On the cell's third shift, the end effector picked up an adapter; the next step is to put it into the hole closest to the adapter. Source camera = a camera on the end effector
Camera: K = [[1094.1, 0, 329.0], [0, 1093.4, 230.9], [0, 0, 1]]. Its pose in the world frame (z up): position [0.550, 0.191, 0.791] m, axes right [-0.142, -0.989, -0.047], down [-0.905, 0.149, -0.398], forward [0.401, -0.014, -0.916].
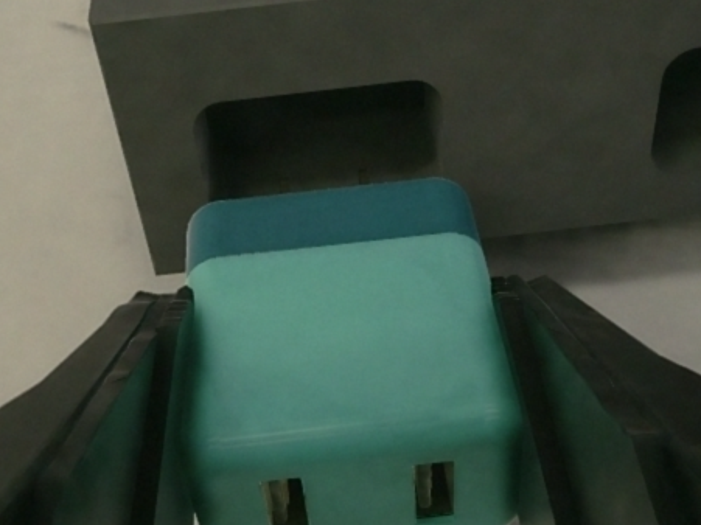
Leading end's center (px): (324, 181)
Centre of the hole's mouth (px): (322, 155)
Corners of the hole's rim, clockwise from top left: (187, 105), (442, 76), (443, 200), (212, 226)
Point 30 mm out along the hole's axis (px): (337, 276)
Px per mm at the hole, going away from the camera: 4.5
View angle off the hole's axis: 39°
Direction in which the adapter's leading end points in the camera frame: [-0.07, -0.67, 0.74]
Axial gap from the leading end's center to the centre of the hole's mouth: 12.1 mm
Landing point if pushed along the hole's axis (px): (318, 136)

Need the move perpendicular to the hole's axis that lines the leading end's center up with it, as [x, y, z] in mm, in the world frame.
[-1.7, -0.1, -3.8]

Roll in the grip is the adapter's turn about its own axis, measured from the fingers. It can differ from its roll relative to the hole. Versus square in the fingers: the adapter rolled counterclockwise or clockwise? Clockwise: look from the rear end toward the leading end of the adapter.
Counterclockwise

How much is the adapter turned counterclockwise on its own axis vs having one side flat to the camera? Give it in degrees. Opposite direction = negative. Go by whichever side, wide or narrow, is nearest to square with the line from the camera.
0

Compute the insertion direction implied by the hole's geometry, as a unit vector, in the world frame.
[0.91, -0.03, -0.40]

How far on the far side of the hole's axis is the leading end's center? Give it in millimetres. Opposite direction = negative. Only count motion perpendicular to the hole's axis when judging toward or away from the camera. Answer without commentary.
-4.2

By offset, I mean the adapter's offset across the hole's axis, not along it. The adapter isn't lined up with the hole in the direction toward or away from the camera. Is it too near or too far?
Too near

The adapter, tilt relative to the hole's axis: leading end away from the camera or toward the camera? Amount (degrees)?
0°
